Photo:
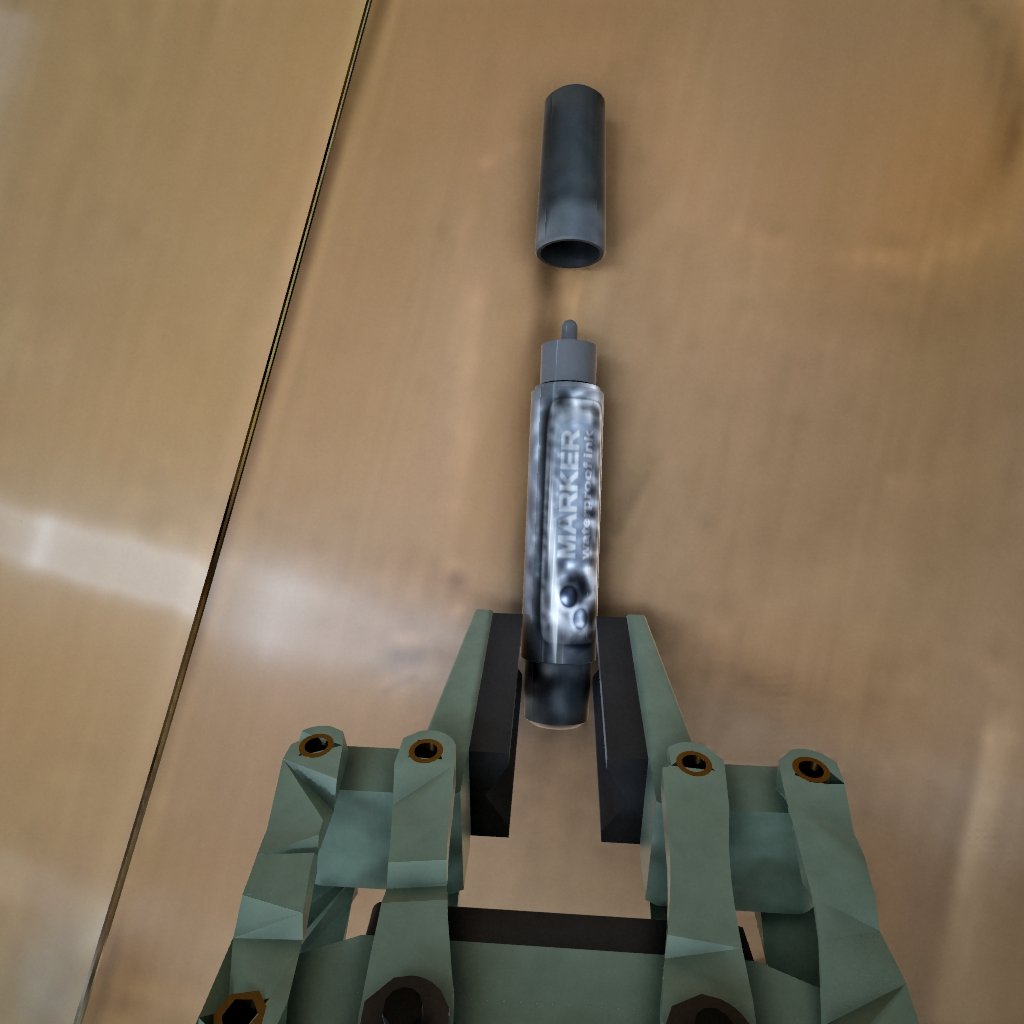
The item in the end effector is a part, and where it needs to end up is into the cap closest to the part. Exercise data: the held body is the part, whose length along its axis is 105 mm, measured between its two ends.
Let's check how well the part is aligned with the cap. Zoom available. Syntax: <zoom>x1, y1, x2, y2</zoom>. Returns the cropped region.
<zoom>460, 170, 840, 550</zoom>
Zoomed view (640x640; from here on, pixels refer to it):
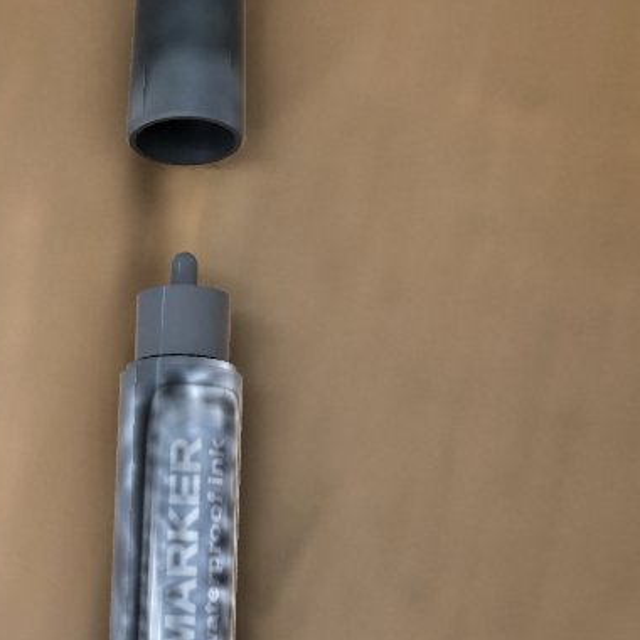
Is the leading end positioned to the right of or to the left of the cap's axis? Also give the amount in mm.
right, 1 mm
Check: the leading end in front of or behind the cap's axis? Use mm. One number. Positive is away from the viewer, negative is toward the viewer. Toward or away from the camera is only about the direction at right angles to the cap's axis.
-3
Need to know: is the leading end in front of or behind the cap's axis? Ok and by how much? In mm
in front, 3 mm
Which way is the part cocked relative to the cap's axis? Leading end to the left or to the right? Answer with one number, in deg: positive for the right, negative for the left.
0
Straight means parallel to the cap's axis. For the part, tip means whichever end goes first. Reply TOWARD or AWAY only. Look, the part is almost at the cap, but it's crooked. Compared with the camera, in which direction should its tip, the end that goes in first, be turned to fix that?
AWAY
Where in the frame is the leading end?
[185, 252]
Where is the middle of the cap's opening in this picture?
[185, 142]
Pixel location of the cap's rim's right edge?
[236, 142]
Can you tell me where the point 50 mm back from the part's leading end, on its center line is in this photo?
[173, 570]
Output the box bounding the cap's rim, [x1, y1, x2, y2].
[135, 119, 235, 163]
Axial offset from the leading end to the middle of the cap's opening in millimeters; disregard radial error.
19 mm
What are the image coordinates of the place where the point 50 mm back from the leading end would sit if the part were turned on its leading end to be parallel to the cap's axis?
[175, 570]
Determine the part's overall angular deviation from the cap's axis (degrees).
2°
